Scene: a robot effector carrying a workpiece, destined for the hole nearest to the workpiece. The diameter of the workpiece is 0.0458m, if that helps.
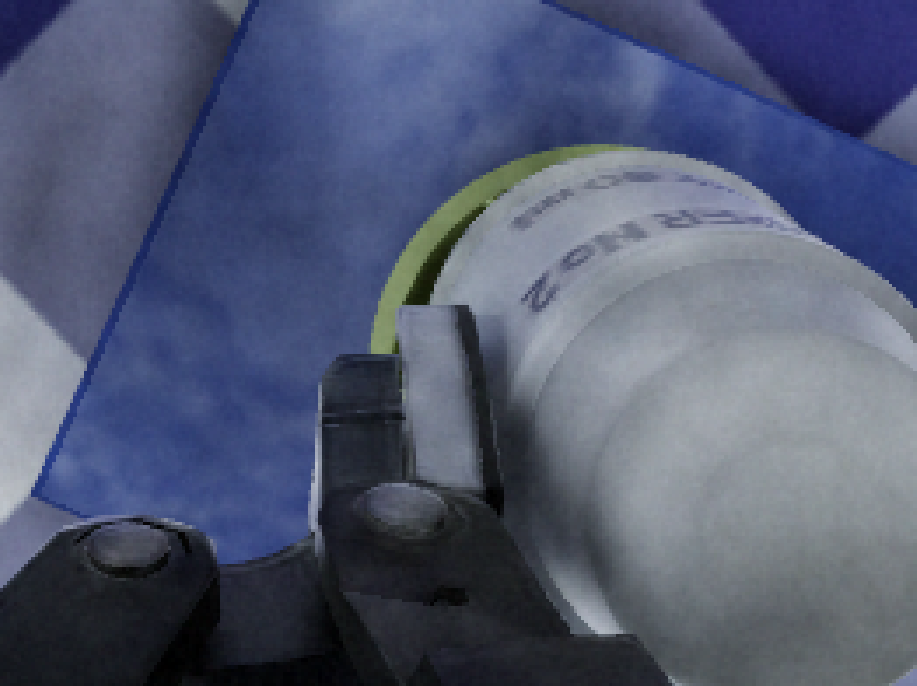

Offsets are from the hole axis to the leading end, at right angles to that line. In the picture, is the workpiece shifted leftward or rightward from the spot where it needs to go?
It's shifted rightward.
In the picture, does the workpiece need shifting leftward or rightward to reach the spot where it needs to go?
It needs shifting leftward.
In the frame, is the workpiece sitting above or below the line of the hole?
Above
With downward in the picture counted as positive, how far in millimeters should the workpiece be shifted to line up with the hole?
+4.8 mm
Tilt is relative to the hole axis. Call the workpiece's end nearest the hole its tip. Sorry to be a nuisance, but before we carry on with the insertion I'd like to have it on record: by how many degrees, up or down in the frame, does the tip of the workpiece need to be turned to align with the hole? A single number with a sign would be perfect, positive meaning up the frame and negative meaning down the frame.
+3.4°
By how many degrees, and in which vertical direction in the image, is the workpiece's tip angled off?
3.4° down
